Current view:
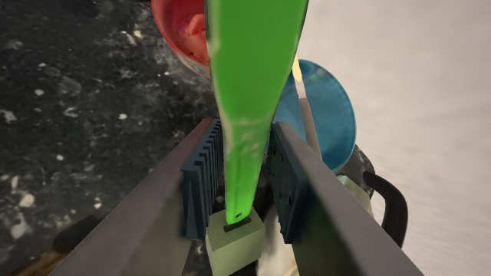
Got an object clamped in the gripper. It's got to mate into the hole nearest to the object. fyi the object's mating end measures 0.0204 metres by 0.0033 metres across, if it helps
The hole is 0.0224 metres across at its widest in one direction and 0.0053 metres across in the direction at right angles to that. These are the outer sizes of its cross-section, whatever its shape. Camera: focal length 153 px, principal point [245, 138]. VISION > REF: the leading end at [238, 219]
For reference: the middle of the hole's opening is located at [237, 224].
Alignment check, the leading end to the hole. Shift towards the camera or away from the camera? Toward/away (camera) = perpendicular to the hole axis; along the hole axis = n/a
towards
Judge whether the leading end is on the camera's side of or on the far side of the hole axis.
far side
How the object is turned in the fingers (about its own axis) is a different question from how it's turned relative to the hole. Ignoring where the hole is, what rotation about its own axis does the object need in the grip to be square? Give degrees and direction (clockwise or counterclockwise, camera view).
29° clockwise
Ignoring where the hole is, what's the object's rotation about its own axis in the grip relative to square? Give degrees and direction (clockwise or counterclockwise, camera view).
29° counterclockwise
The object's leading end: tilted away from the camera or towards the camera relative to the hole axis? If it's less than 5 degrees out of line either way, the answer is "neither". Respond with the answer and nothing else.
away
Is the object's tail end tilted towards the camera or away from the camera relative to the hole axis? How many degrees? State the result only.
14 degrees towards
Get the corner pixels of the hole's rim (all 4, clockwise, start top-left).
[222, 226], [248, 215], [252, 221], [225, 233]
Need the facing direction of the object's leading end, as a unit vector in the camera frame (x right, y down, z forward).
[-0.08, 0.76, 0.64]
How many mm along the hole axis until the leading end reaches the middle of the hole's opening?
3 mm
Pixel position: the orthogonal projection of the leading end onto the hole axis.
[237, 221]
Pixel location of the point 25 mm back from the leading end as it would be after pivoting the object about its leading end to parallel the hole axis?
[239, 195]
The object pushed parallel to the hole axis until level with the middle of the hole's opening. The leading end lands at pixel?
[238, 221]
